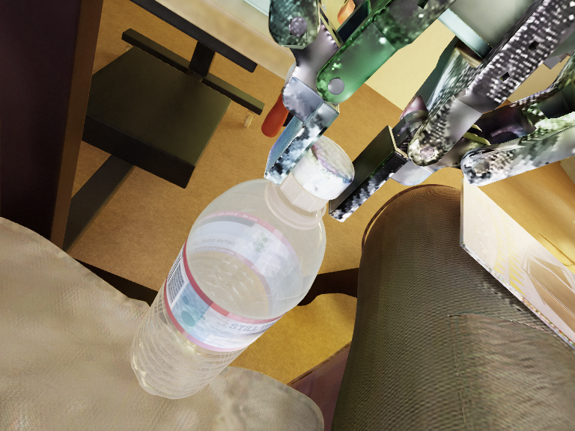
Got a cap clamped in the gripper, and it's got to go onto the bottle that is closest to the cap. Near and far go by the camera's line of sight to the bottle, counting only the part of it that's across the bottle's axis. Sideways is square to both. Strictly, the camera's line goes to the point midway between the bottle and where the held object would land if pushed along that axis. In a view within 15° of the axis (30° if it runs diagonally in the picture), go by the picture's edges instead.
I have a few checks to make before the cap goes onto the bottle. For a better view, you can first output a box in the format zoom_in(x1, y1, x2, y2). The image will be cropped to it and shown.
zoom_in(260, 140, 360, 240)
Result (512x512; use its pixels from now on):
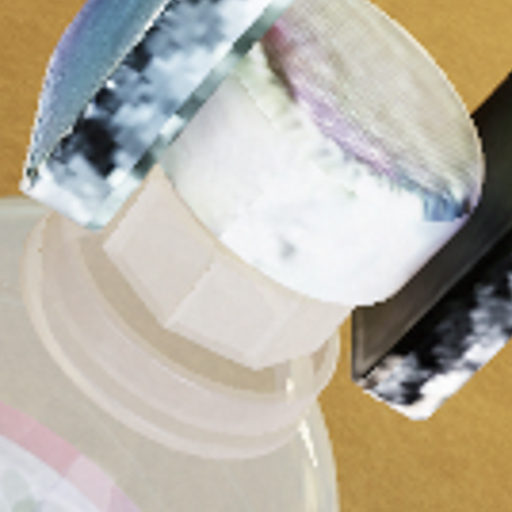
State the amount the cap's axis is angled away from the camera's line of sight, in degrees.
60°
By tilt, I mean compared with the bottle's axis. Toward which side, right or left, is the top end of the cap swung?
right
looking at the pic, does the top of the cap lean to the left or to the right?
right
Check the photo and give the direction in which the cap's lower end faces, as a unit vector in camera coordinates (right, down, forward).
[-0.55, 0.57, 0.61]
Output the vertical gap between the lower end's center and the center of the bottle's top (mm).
1.7 mm
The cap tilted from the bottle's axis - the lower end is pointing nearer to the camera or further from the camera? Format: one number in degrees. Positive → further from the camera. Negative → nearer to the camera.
0
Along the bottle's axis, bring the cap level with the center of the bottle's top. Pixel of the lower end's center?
[266, 186]
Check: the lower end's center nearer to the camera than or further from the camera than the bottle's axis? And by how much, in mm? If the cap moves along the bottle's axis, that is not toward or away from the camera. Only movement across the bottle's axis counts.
further, 2.5 mm
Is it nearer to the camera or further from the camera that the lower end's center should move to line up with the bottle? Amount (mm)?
nearer, 2.5 mm
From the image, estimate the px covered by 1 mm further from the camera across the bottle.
6.6
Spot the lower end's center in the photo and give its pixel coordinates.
[277, 171]
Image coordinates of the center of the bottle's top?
[263, 204]
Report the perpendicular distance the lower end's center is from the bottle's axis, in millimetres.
2.6 mm
